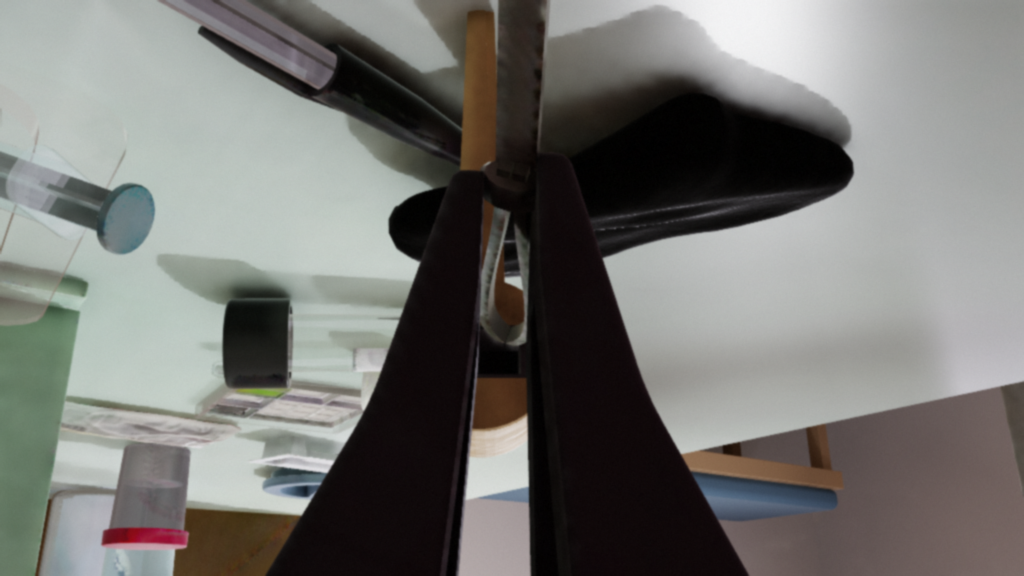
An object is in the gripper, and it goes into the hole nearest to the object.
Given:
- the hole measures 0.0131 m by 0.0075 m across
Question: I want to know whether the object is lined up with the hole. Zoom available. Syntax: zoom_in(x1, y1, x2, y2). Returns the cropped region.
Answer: zoom_in(360, 230, 580, 450)
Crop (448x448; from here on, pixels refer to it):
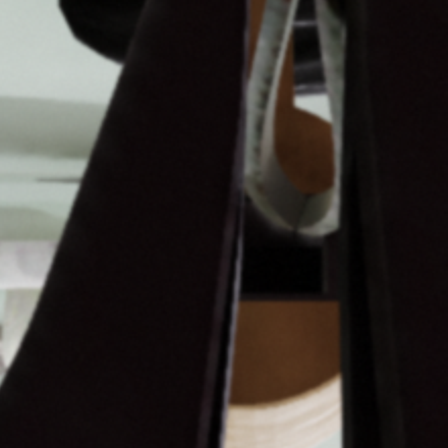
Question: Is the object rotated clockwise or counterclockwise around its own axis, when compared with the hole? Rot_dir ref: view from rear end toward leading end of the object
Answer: clockwise
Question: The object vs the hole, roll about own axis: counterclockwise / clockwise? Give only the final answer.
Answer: clockwise
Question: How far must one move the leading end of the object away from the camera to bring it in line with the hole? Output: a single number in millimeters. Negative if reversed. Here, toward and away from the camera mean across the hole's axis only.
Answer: -0.3
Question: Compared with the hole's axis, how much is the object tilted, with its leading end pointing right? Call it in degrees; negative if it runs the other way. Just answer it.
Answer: 0
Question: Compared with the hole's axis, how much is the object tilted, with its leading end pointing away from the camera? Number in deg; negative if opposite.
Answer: -7
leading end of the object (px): (301, 214)
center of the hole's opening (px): (243, 247)
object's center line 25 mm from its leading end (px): (308, 43)
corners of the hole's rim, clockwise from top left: (161, 202), (326, 202), (327, 292), (159, 293)
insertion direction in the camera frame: [-0.02, 0.36, 0.93]
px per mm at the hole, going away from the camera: 12.2
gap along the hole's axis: 7.5 mm
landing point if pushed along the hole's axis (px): (299, 243)
